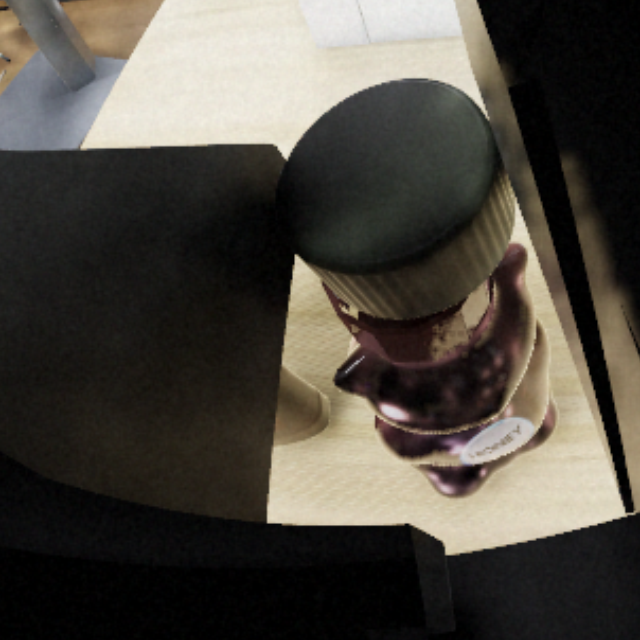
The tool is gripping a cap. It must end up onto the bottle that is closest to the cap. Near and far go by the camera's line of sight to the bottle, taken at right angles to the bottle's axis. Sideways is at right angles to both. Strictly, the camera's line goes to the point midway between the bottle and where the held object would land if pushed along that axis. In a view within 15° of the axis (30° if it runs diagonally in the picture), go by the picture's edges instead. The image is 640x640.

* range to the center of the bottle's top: 12.6 cm
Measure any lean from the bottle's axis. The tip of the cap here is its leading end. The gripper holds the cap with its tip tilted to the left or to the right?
The tip is tilted to the right.
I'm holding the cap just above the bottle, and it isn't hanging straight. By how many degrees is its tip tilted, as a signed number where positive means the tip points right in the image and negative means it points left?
8°
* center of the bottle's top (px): (399, 259)
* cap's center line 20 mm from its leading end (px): (374, 163)
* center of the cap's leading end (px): (412, 220)
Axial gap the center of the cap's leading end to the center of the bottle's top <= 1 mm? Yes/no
no
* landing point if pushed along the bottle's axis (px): (427, 257)
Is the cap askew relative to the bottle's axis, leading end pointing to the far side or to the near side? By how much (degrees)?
far side, 3 degrees
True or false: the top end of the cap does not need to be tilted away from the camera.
False
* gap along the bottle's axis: 14 mm
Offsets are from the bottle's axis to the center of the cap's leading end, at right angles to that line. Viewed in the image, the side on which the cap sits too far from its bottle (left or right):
Right
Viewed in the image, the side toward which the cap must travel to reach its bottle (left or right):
Left
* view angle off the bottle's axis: 32 degrees
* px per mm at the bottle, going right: 4.9
